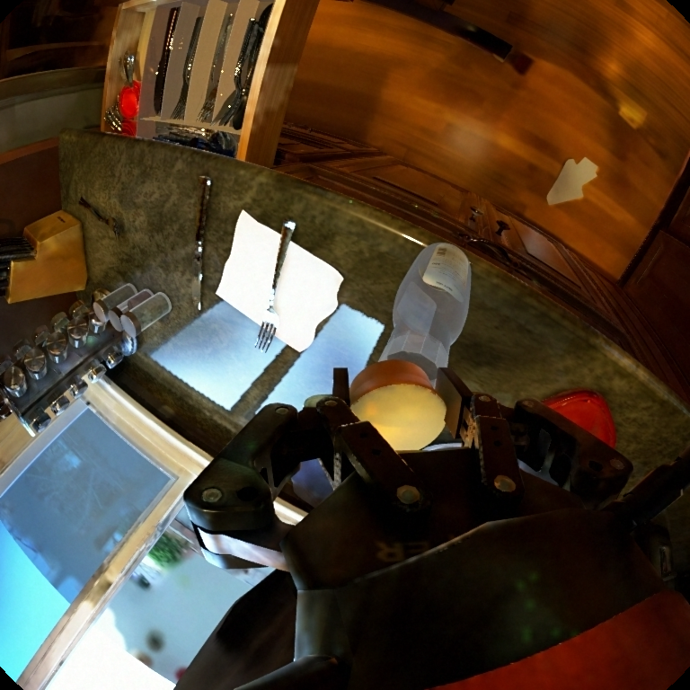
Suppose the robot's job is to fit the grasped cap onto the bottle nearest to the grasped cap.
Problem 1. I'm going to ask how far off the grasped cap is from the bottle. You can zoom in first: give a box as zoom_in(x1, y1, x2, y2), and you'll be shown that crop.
zoom_in(330, 300, 480, 450)
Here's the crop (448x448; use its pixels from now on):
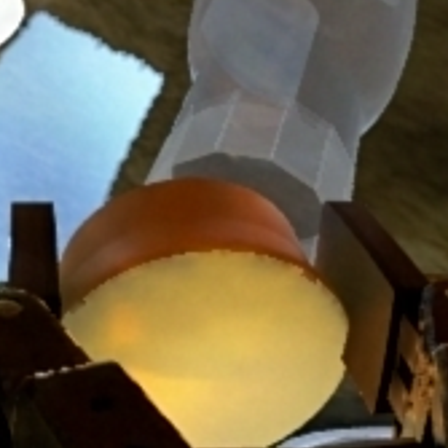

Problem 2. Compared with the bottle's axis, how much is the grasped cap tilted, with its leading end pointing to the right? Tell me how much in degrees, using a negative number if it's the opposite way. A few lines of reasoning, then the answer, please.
Leading end at (180, 278)
20 mm back along its center line: (195, 356)
If it were straight, that would be at (148, 354)
The difference has a component of 43.7 px to the right
At about 5.95 px/mm, that's 43.7 / 5.95 = 7.3 mm
Its tail end leans asin(7.3 / 20) = 21° that way, so its leading end points to the left
Answer: -21

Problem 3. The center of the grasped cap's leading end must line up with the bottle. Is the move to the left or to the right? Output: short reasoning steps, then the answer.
Leading end at (180, 278), bottle at (238, 234)
Gap along the axis ≈ 14.2 mm
Pushed straight on, it lands at (199, 230)
Its miss has a component of 38.2 px to the left
Scale that way ≈ 5.17 px/mm
Offset = 38.2 / 5.17 = 7.4 mm
Answer: Right

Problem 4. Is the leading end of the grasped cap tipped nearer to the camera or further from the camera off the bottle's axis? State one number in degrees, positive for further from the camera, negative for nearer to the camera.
7

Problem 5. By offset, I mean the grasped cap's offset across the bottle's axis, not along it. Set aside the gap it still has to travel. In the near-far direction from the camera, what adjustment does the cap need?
Move it nearer the camera.

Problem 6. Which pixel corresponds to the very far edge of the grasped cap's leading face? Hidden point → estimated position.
(153, 364)

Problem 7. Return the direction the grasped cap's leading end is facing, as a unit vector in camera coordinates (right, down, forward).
[-0.02, -0.53, 0.85]
